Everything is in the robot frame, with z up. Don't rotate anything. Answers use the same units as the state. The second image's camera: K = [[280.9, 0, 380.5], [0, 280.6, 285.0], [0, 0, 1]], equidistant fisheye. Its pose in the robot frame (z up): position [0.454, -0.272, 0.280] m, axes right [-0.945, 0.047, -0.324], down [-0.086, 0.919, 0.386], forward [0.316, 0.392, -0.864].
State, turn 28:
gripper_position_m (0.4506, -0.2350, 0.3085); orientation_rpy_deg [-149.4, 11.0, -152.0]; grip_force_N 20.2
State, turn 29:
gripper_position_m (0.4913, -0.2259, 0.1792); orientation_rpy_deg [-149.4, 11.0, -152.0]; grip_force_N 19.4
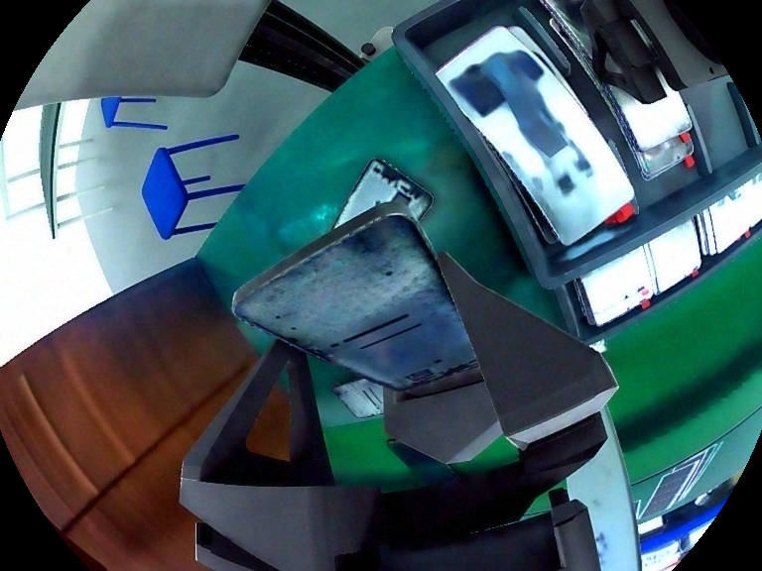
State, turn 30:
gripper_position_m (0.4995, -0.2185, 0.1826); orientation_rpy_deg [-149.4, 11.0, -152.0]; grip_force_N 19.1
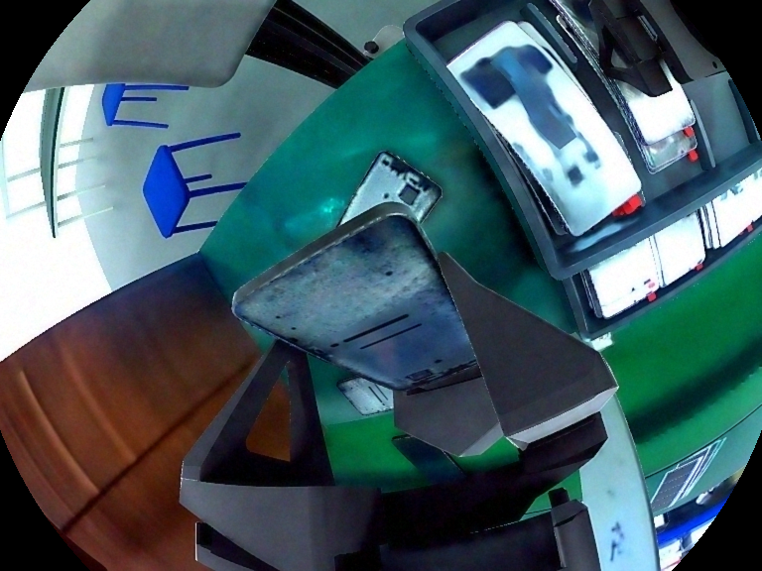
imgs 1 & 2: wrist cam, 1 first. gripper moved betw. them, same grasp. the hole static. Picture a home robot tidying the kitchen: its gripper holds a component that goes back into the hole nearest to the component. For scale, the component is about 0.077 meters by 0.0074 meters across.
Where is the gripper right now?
(0.4995, -0.2185, 0.1826)

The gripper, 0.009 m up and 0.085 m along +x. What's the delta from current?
(0.0850, 0.0000, 0.0090)

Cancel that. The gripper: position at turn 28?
(0.4506, -0.2350, 0.3085)
